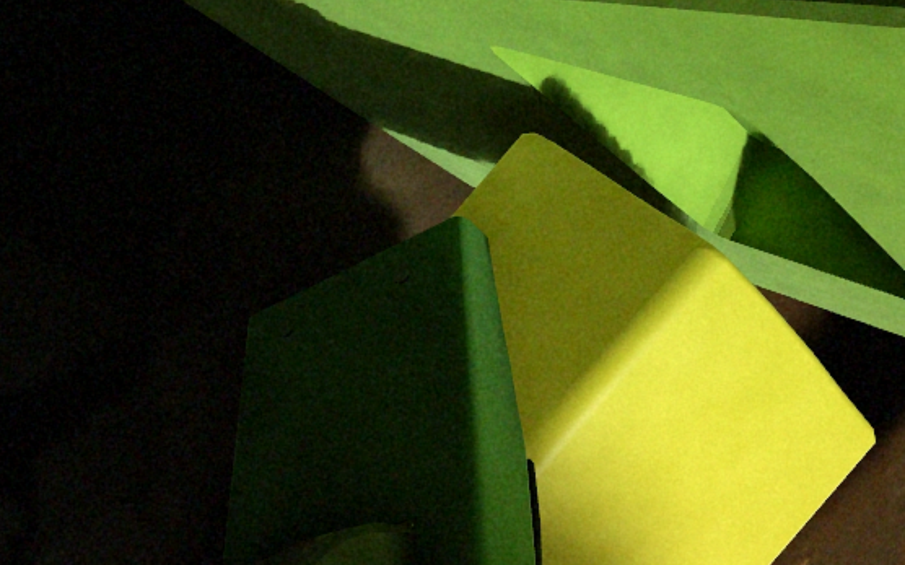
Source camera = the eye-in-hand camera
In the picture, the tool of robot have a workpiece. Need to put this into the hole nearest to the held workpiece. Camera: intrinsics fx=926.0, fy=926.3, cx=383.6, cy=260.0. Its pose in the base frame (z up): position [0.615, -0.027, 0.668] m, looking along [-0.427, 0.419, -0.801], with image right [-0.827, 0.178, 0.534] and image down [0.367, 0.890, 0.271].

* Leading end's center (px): [712, 283]
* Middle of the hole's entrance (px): [721, 184]
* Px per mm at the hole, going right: 13.1
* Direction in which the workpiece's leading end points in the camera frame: [0.63, -0.78, -0.04]
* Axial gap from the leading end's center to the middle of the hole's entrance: 6.6 mm
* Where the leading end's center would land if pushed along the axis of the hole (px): [747, 214]

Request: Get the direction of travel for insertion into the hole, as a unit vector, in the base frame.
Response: [-0.71, -0.70, 0.00]

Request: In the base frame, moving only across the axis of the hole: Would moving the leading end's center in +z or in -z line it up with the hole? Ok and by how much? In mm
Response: +z, 1.4 mm

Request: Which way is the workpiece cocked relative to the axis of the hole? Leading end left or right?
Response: Right

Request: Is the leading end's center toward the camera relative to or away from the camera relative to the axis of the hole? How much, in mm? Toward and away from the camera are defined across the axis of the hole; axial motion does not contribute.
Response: Away, 6.3 mm

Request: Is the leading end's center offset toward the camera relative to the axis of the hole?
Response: No

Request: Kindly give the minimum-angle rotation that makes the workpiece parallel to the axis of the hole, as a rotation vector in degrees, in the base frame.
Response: [6, -6, 8]
